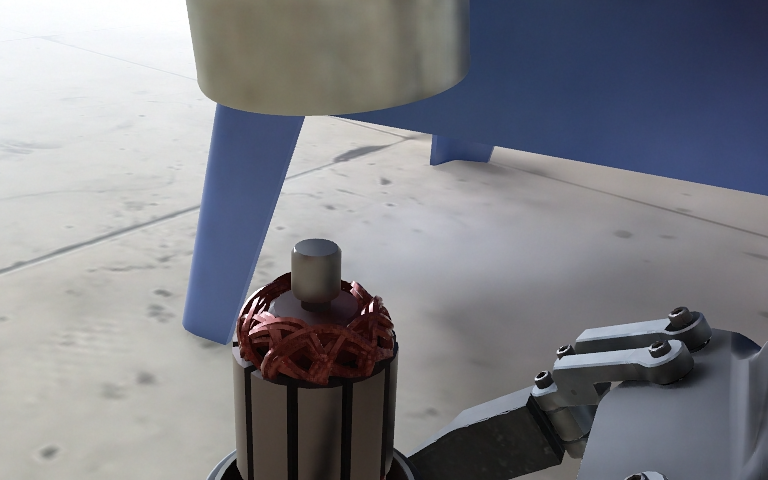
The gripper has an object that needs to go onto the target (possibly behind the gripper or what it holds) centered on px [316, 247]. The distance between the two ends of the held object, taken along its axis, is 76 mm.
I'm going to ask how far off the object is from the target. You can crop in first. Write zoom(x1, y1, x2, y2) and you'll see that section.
zoom(180, 0, 560, 380)
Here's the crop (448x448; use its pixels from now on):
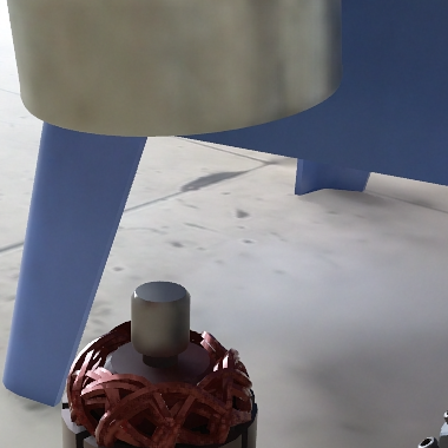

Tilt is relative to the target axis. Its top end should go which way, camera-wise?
Away from the camera.

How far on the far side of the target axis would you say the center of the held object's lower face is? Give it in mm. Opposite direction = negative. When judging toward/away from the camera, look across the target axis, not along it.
7

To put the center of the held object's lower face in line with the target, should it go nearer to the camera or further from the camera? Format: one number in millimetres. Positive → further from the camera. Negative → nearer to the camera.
-7

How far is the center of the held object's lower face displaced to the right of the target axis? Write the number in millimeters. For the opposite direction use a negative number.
4

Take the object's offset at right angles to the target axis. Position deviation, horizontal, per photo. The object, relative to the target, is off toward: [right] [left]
Right

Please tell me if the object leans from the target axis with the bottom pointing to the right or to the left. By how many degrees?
right, 6°

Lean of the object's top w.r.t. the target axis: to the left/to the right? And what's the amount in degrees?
left, 6°

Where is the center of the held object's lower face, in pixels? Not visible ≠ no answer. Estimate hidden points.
[182, 82]

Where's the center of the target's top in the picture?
[160, 291]

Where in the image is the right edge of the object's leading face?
[341, 71]

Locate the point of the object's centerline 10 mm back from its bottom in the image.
[178, 28]

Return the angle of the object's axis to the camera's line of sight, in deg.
74°

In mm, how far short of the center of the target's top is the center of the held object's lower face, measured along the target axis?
39 mm

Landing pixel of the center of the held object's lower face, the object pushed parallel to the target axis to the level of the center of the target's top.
[179, 276]

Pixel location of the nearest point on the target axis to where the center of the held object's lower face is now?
[162, 90]
